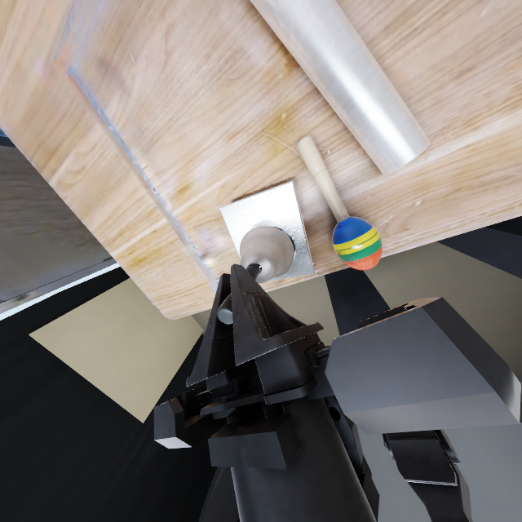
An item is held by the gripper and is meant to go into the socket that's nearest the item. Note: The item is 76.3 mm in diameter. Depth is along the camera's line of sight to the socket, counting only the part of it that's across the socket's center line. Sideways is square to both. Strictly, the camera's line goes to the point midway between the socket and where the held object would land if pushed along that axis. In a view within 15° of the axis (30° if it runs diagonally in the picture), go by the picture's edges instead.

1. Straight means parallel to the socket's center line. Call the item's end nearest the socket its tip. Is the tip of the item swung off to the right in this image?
Yes.
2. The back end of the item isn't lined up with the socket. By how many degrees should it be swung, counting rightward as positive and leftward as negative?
+2.8°
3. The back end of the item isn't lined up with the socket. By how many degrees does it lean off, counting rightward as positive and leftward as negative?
-2.8°
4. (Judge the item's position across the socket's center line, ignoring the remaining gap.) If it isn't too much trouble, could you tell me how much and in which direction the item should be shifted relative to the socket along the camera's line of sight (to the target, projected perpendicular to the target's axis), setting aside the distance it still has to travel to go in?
5 mm away from the camera
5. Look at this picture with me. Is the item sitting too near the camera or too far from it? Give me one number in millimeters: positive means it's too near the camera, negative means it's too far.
+5 mm
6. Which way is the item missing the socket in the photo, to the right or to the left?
It's missing it to the left.
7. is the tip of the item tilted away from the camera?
yes
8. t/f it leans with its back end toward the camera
true
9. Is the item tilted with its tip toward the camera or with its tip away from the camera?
It's tilted 2.6° with its tip away from the camera.
